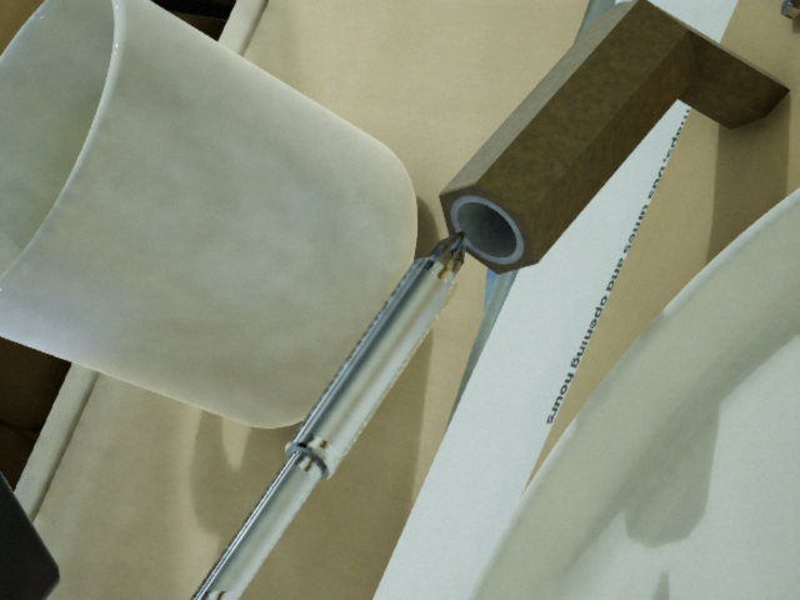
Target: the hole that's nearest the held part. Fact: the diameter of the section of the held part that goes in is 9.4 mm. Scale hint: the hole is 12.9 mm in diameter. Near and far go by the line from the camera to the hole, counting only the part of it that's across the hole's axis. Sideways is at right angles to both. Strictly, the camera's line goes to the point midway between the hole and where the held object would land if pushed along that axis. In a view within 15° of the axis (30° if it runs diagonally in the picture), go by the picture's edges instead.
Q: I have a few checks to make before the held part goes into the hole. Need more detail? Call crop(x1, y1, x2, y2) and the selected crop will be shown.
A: crop(310, 110, 550, 350)
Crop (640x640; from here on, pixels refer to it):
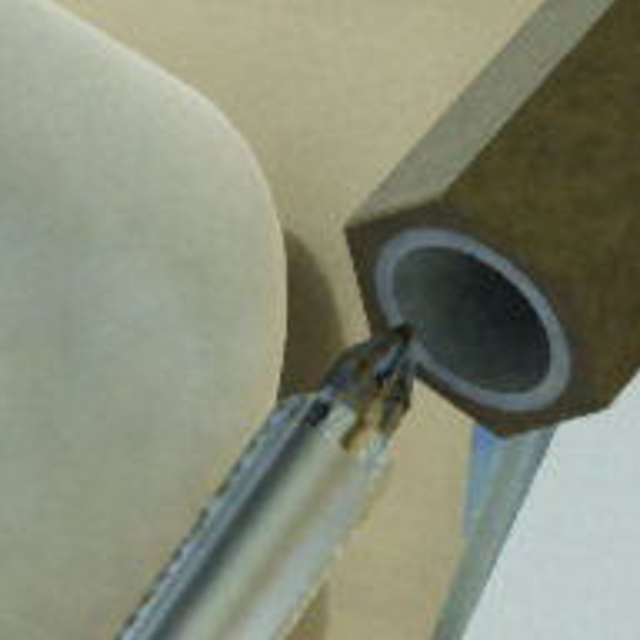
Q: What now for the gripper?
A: Tilt the held part's back end 6° left, pivoting on its leading end. Move the held part 3 mm right and 3 mm away from the camera. Then push it straight in.
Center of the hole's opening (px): [471, 320]
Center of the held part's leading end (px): [411, 328]
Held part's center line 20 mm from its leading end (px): [272, 532]
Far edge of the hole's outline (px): [435, 361]
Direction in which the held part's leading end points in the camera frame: [0.47, -0.69, 0.55]
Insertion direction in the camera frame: [0.55, -0.63, 0.55]
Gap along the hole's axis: 6 mm
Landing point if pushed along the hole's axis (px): [455, 278]
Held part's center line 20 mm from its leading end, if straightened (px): [248, 512]
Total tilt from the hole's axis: 6°
